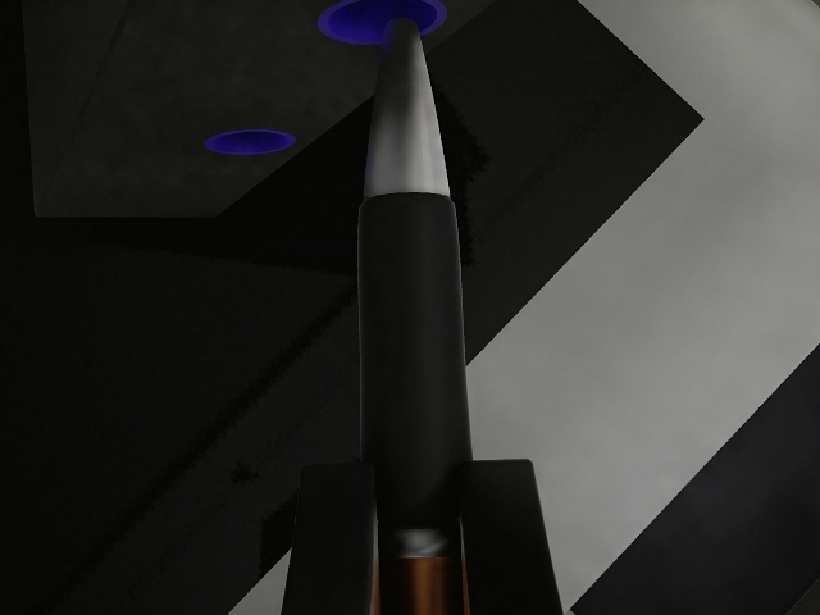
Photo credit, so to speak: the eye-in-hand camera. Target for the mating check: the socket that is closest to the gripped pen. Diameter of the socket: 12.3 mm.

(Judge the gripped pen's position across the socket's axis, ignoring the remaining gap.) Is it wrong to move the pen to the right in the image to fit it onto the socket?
Yes
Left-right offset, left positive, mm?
-2 mm
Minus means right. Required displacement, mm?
2 mm
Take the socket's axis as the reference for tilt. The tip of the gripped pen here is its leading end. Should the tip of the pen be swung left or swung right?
It should be swung left.
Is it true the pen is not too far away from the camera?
Yes
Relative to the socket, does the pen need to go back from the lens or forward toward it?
Back from the lens, 5 mm.
